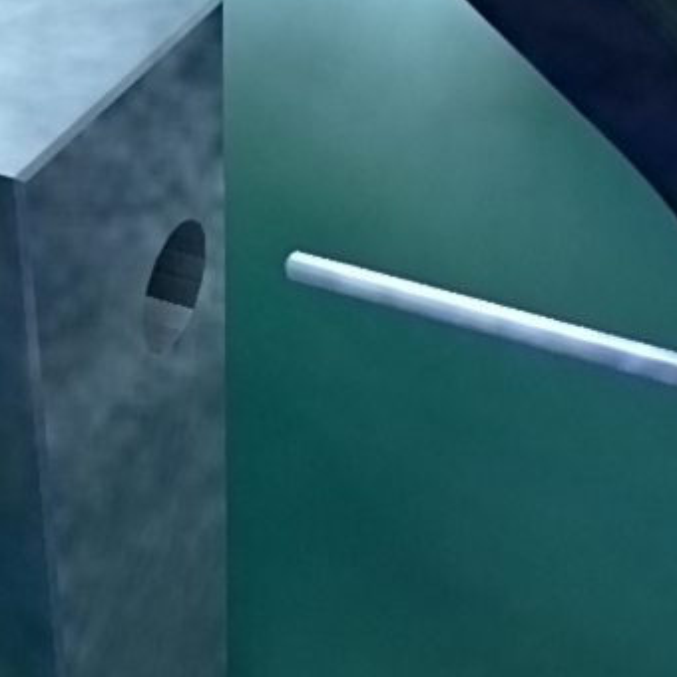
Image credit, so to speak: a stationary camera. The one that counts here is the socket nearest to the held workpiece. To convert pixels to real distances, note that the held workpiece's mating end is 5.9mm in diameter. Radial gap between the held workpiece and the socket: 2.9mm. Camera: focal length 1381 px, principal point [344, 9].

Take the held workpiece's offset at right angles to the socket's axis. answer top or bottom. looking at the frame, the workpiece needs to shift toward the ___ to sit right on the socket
bottom

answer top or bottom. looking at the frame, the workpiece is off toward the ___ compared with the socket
top

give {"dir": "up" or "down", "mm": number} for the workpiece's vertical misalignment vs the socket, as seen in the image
{"dir": "up", "mm": 4}

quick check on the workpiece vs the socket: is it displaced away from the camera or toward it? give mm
toward the camera, 1 mm

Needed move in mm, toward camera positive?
-1 mm

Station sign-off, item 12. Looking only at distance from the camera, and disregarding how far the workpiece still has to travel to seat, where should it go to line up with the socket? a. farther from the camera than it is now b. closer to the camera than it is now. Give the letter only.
a

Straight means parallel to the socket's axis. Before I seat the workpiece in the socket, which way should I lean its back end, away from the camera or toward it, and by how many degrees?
Away from the camera, by 8 degrees.
